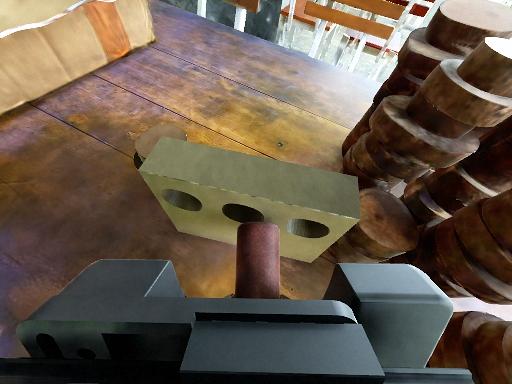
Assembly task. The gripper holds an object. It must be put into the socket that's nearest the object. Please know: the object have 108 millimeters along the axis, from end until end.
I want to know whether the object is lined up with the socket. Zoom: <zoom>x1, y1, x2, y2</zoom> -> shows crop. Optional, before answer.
<zoom>180, 170, 350, 340</zoom>
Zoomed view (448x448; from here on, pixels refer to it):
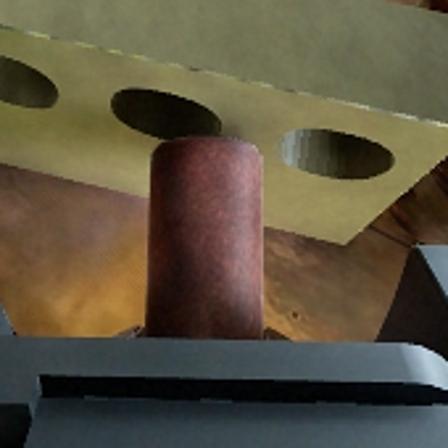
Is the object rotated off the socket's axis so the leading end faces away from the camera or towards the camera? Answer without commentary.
Towards
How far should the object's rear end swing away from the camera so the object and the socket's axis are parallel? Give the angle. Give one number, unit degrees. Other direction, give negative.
-11
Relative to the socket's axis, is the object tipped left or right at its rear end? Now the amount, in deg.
13 deg right
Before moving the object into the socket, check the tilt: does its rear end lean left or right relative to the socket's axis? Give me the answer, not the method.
Right
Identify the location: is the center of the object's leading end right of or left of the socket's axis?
Right
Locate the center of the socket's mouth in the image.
[165, 118]
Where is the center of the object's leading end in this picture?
[206, 143]
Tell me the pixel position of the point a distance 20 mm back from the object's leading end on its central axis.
[205, 213]
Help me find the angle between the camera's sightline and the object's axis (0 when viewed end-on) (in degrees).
78
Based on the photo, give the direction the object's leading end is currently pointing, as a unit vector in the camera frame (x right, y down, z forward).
[0.02, -0.93, 0.36]
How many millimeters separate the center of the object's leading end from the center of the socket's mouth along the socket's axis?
5.5 mm
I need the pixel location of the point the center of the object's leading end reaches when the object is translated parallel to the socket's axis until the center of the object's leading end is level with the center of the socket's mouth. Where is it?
[209, 127]
